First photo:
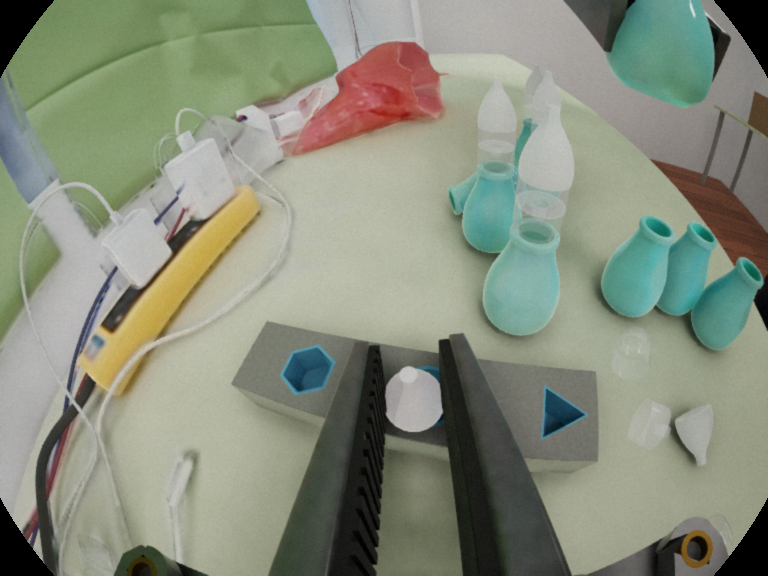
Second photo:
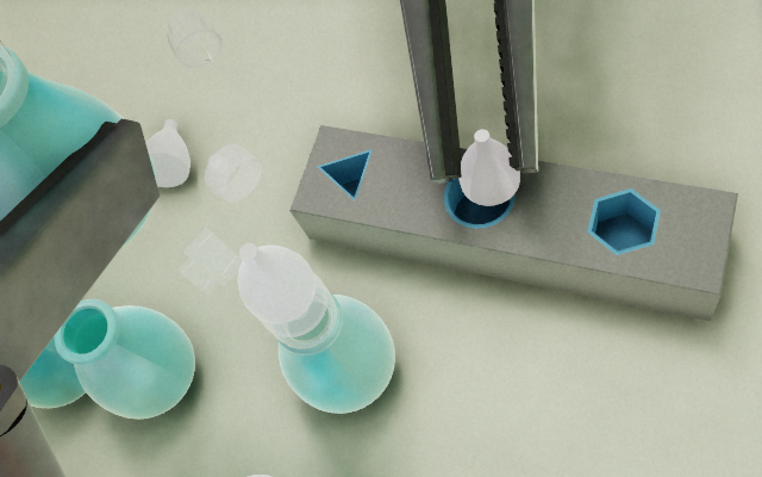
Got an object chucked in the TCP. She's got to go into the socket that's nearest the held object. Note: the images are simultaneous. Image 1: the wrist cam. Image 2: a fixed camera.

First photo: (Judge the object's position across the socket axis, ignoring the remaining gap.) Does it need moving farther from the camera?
Yes.
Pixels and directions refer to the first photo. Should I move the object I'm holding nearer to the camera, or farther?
I should move it farther.
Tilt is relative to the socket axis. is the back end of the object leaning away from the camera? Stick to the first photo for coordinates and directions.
no
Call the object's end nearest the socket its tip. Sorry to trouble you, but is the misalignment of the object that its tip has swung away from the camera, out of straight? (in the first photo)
Yes
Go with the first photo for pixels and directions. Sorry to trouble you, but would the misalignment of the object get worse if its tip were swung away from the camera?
Yes
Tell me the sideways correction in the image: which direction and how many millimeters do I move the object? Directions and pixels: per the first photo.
Right, 4.3 mm
